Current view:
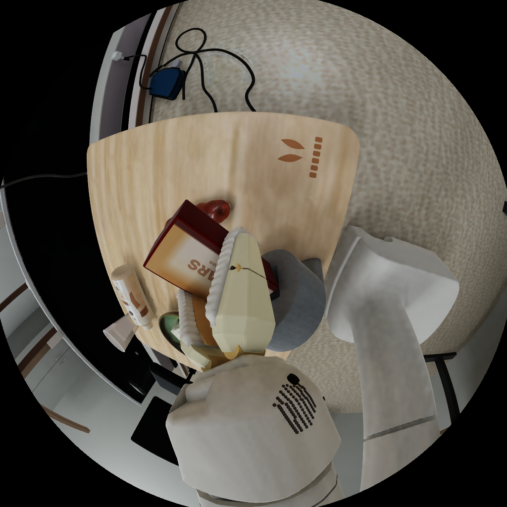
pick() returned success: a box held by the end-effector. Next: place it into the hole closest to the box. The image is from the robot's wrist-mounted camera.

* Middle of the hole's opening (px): (257, 292)
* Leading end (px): (255, 290)
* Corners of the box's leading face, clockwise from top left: (235, 292), (270, 263), (280, 288), (239, 318)
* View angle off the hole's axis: 56°
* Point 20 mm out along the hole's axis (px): (244, 284)
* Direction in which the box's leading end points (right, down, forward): [0.69, 0.53, 0.50]
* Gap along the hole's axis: 3 mm
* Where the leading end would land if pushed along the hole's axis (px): (257, 291)
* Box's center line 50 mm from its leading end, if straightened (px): (219, 269)
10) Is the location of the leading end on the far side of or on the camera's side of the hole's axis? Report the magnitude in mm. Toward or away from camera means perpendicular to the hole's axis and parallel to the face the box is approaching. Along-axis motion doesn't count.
0 mm
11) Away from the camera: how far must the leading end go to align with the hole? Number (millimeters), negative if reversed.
0
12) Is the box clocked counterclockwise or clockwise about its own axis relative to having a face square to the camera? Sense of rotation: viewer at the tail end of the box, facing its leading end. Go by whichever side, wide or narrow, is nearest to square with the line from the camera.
Clockwise
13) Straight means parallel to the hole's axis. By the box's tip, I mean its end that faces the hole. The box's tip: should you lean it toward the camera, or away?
toward
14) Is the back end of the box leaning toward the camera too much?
Yes
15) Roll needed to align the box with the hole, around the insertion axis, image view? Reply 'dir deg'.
cw 12
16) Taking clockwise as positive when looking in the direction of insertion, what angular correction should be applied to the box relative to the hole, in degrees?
12°
